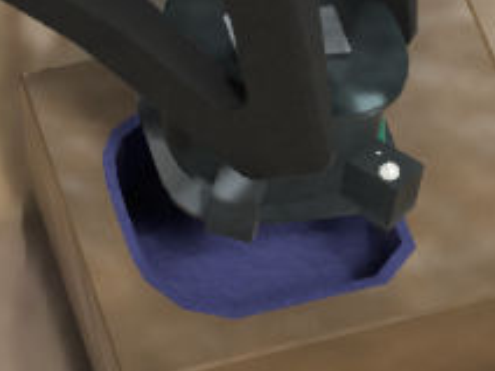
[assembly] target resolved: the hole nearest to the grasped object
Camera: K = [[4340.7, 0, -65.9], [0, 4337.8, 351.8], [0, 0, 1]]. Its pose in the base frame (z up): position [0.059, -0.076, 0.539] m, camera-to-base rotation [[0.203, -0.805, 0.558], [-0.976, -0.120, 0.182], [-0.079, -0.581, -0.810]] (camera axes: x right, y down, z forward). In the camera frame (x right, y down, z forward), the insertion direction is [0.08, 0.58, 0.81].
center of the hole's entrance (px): (252, 196)
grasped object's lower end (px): (269, 147)
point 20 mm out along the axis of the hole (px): (249, 112)
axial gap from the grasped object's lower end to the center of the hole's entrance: 13.0 mm
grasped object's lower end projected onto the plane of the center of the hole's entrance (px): (270, 201)
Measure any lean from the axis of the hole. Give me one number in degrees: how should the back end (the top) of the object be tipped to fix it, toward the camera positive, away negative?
+7°
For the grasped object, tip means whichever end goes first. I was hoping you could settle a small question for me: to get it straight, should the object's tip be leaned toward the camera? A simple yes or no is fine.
No
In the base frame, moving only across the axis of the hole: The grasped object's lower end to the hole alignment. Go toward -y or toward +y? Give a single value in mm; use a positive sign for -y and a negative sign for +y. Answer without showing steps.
-2.8
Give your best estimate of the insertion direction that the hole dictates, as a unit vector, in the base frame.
[0.00, 0.00, -1.00]
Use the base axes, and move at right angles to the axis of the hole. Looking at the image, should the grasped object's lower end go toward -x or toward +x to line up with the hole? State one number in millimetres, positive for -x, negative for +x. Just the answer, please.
-0.6
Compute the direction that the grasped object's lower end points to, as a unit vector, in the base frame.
[-0.14, 0.13, -0.98]
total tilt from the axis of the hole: 11 degrees
